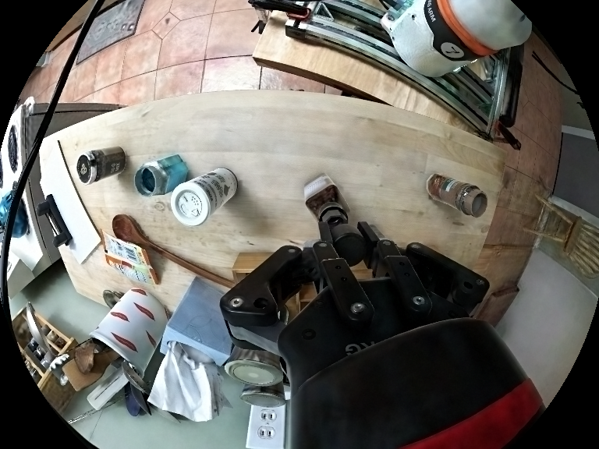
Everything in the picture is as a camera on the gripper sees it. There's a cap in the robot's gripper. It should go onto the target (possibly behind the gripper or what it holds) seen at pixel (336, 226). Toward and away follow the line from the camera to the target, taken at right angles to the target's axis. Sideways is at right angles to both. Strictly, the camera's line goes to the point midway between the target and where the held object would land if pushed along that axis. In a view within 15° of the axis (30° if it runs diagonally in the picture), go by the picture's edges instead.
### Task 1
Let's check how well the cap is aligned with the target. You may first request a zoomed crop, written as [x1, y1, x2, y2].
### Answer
[280, 200, 380, 300]
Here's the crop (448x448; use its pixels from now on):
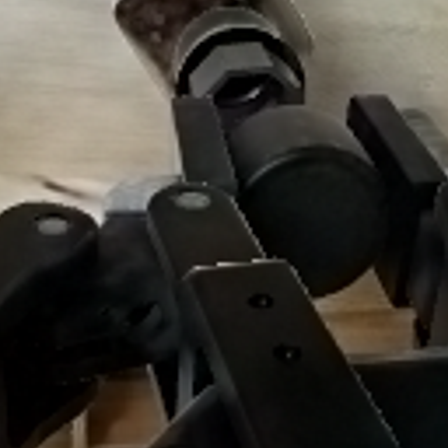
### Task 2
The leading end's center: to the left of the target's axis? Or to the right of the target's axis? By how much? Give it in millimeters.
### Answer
Right, 1.8 mm
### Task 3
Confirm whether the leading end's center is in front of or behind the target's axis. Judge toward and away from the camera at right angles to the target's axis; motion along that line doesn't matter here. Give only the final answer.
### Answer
Behind
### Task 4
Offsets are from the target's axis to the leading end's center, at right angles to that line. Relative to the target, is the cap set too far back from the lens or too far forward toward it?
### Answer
Too far back from the lens, 3.5 mm.
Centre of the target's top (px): [252, 119]
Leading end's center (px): [287, 177]
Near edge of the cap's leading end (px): [260, 111]
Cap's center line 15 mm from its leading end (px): [305, 219]
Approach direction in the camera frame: [0.00, -0.38, 0.92]
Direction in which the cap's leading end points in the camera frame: [0.00, -0.37, 0.93]
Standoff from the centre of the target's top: 19.7 mm
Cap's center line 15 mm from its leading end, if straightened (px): [306, 220]
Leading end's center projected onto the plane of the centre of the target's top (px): [267, 131]
